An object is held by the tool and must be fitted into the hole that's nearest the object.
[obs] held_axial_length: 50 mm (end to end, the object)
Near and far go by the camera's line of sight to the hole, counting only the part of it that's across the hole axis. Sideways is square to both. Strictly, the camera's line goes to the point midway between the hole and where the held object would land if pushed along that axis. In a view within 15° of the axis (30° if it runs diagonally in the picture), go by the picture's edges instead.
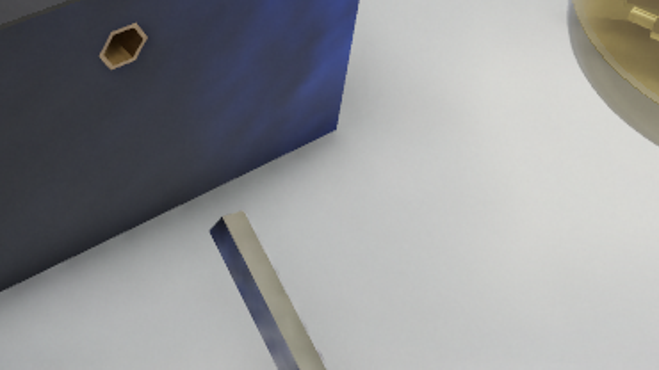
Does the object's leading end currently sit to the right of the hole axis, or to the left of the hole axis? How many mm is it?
5.3 mm left
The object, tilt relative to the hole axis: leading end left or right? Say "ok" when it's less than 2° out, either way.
right
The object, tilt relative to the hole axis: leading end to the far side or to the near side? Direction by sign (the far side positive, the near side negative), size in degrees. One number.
-2
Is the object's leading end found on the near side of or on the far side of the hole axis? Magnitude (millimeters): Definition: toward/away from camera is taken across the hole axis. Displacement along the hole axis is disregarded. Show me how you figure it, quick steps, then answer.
Leading end at (229, 224), hole at (123, 46)
Gap along the axis ≈ 30.7 mm
Pushed straight in, it lands at (95, 75)
Its miss has a component of 2.6 px to the far side
Scale that way ≈ 4.79 px/mm
Offset = 2.6 / 4.79 = 0.5 mm
Answer: 0.5 mm to the far side
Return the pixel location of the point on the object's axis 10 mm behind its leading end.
(265, 293)
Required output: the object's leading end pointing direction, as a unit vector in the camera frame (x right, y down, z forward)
[-0.43, -0.72, 0.55]
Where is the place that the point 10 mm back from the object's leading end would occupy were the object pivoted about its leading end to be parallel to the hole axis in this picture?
(280, 280)
